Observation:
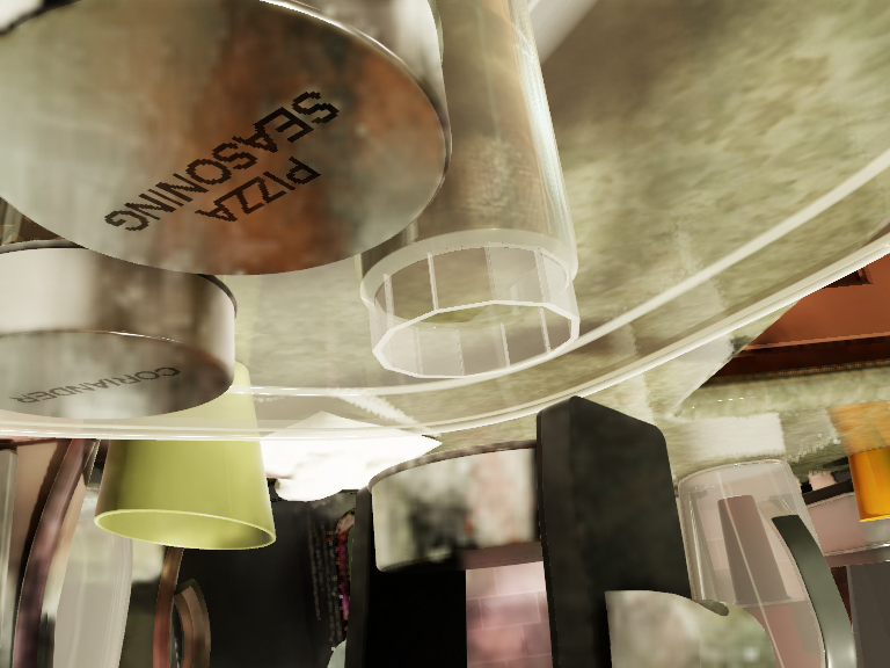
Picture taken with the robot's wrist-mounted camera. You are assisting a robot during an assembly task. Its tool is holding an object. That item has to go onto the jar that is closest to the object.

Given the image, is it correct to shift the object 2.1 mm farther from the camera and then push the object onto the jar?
Not yet. That move goes the wrong way. Move the object 2.1 mm closer to the camera. Then push it straight on.
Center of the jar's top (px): [477, 344]
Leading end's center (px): [498, 471]
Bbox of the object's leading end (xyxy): [367, 436, 630, 497]
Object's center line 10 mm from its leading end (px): [506, 531]
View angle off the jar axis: 70 degrees
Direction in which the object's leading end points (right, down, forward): [-0.10, -0.92, 0.38]
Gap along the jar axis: 22.7 mm
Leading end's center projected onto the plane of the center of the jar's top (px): [480, 348]
